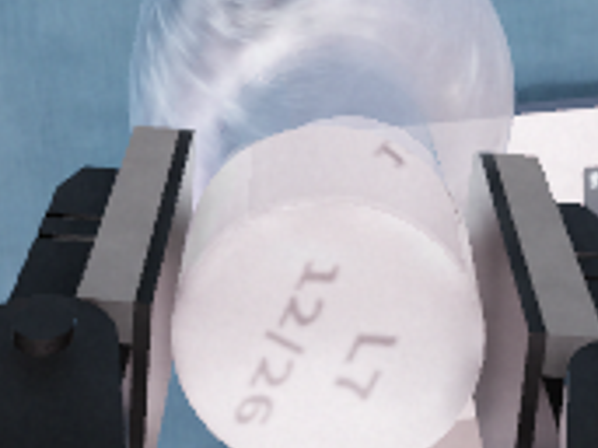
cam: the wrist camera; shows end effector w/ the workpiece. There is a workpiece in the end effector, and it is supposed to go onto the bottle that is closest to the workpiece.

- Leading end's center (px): [326, 258]
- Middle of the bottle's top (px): [344, 216]
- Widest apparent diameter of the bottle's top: 217 px
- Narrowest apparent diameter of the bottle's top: 194 px
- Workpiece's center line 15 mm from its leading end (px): [326, 336]
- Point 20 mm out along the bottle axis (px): [360, 310]

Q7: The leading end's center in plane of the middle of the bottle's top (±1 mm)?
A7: No
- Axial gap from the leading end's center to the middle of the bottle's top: 11 mm
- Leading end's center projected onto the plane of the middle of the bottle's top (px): [320, 210]

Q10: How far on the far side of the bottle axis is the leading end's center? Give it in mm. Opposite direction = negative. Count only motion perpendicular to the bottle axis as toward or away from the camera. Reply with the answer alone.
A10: -1

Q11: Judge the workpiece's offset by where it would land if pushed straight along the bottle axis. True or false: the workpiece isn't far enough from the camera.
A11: True

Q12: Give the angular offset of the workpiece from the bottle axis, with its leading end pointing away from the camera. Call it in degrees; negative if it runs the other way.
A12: 1

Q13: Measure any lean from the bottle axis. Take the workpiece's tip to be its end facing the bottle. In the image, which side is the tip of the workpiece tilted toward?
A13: Right

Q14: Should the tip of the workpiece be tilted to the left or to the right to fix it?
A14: The tip should be tilted to the left.
